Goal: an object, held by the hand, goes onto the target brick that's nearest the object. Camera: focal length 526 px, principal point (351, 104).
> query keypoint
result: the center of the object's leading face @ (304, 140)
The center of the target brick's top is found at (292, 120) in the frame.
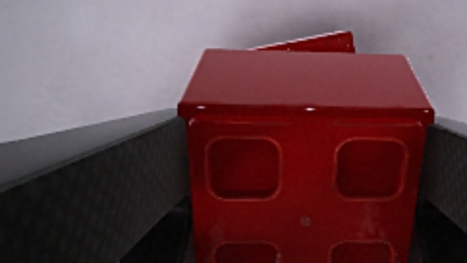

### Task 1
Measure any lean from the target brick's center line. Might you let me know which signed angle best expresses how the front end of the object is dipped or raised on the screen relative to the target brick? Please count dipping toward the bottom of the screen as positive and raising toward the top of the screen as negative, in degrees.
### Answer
-17.7°
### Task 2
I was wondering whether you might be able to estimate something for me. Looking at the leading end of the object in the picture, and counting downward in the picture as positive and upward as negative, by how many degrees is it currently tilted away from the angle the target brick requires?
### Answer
-17.7°
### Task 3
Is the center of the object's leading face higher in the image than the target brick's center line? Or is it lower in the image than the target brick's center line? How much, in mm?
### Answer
higher, 0.1 mm
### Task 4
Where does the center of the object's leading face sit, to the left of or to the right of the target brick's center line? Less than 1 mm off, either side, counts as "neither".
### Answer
right
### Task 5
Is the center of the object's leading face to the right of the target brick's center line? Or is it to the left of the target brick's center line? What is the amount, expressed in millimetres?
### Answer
right, 1.9 mm
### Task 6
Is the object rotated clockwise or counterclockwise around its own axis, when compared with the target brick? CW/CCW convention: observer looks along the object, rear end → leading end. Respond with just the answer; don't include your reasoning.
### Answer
clockwise
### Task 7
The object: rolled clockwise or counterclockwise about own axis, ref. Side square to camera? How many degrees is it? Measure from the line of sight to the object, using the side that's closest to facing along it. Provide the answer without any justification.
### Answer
clockwise, 2.8 deg
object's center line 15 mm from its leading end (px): (305, 194)
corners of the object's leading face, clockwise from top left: (202, 48), (407, 54), (388, 217), (211, 217)
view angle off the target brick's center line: 9.5 deg
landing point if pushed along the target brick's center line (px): (301, 120)
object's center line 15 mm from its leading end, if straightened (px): (307, 163)
